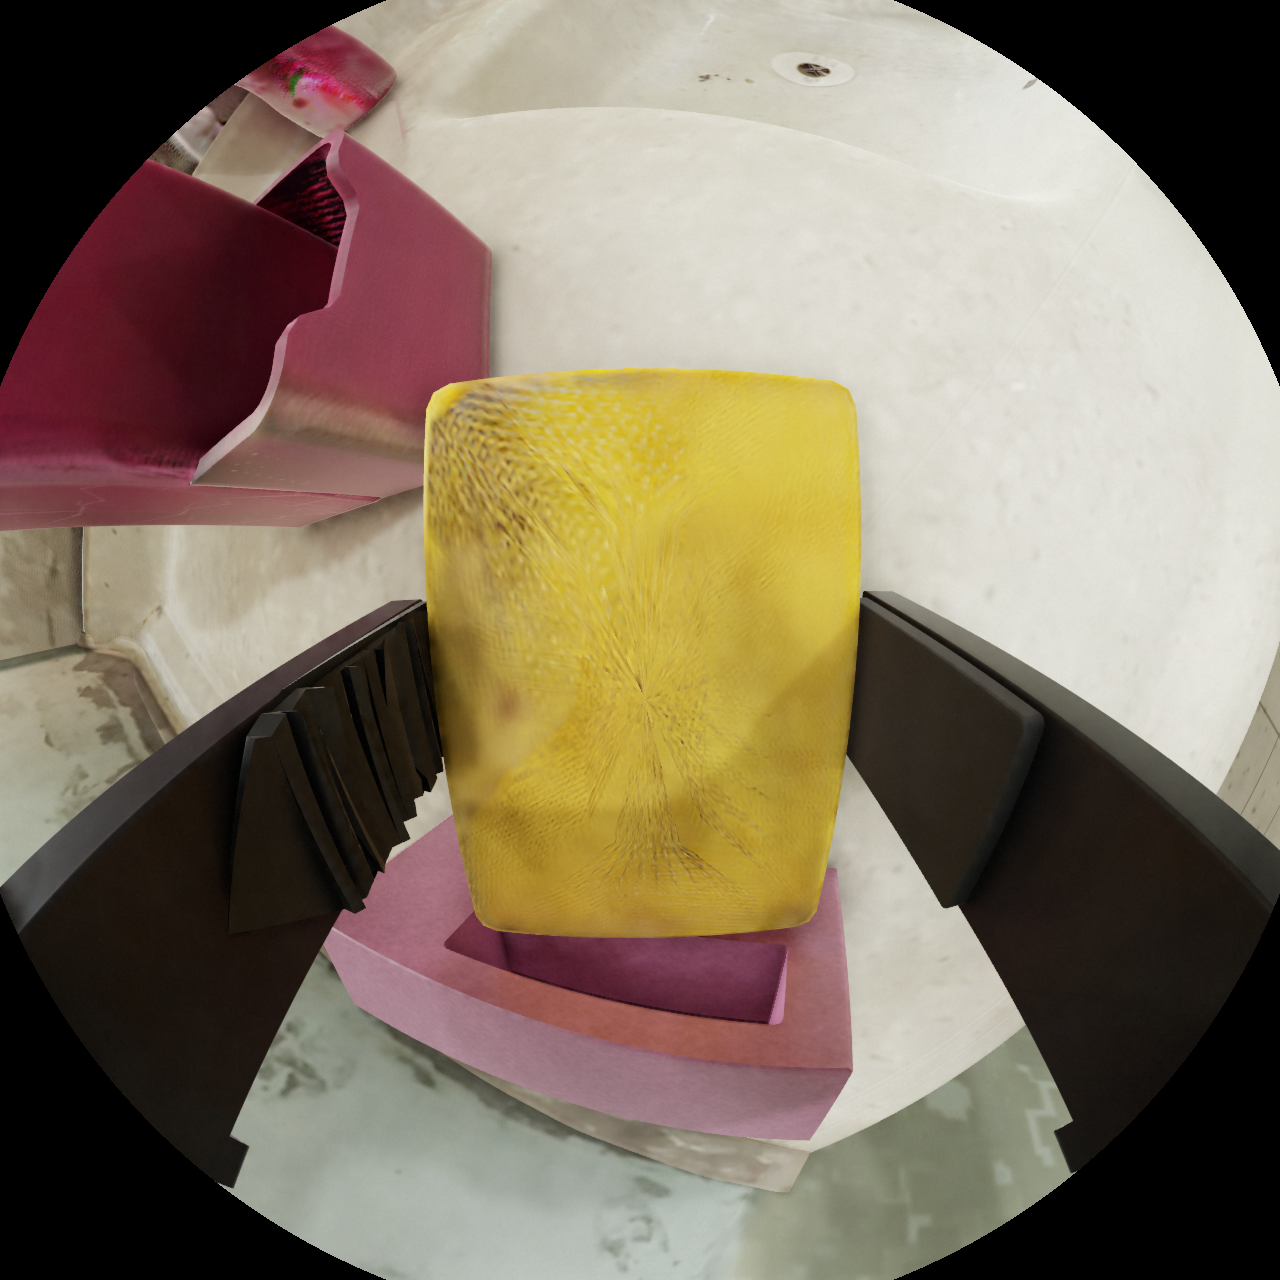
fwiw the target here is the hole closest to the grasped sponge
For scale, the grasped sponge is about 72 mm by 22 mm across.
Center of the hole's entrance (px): x=611, y=958
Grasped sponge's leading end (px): x=646, y=907
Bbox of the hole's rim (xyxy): [440, 892, 788, 1025]
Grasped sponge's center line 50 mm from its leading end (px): x=644, y=697
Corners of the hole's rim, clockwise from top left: x=491, y=892, x=788, y=944, x=782, y=1025, x=440, y=946
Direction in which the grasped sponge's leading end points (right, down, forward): [0.01, 0.98, 0.17]
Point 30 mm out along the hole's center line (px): x=603, y=847
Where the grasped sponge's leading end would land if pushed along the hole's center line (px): x=646, y=923
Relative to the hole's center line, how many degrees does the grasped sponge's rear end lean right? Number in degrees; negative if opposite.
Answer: 0
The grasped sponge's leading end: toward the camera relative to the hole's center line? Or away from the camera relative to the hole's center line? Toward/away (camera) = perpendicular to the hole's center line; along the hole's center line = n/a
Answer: Away
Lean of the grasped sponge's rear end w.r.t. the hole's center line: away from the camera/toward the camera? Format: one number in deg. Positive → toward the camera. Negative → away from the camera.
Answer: +1
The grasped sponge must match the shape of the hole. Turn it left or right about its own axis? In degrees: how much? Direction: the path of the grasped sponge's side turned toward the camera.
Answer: Left, 16°
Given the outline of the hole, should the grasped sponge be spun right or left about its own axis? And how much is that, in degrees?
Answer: Left, 16°
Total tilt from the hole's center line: 1°
